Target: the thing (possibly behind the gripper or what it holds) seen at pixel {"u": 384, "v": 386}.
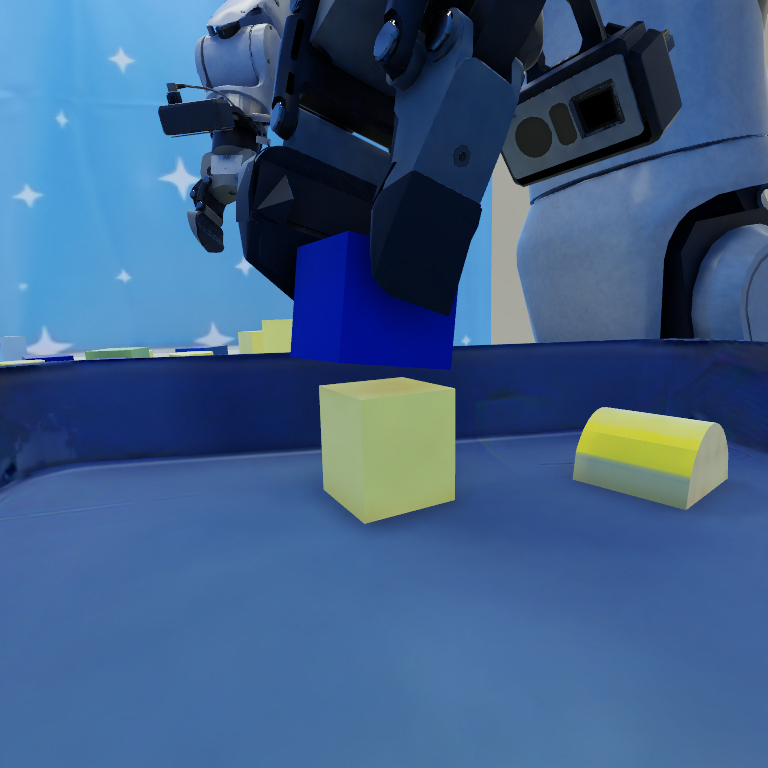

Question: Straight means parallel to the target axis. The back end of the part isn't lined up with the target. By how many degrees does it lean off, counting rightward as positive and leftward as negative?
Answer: +6°
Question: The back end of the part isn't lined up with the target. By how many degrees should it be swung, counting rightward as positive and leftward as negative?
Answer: -6°
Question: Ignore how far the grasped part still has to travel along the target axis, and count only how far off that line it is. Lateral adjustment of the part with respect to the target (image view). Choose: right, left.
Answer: Right
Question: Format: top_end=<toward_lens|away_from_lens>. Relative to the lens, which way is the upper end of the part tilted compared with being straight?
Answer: top_end=away_from_lens
